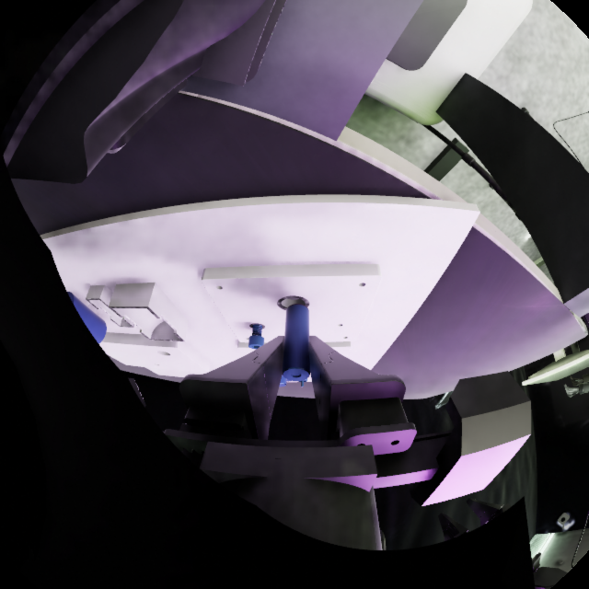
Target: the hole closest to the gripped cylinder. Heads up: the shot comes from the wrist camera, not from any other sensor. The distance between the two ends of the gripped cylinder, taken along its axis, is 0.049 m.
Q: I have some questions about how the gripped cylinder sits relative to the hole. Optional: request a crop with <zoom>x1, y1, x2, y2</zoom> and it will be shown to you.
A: <zoom>250, 270, 370, 390</zoom>
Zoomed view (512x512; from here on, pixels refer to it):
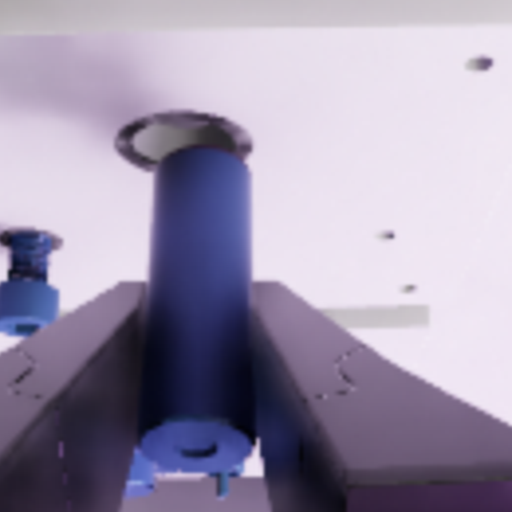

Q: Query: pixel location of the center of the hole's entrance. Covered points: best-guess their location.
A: [183, 145]

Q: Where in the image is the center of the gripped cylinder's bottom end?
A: [202, 176]

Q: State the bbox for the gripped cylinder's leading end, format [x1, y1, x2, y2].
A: [153, 142, 252, 208]

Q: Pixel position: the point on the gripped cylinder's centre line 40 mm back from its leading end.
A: [197, 391]

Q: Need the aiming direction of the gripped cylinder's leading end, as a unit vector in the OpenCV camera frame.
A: [0.03, -0.69, 0.72]

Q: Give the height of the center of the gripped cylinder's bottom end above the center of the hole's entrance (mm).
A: 5.8 mm

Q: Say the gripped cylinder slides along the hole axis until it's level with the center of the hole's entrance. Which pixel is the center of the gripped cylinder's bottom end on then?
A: [202, 144]

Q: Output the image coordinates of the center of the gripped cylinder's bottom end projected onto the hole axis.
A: [183, 177]

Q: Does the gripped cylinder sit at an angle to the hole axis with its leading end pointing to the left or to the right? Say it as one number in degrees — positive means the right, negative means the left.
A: 1

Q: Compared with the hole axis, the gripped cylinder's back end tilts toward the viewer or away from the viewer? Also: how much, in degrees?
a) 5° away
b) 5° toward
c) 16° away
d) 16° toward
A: d

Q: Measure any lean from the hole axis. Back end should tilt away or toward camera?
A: away
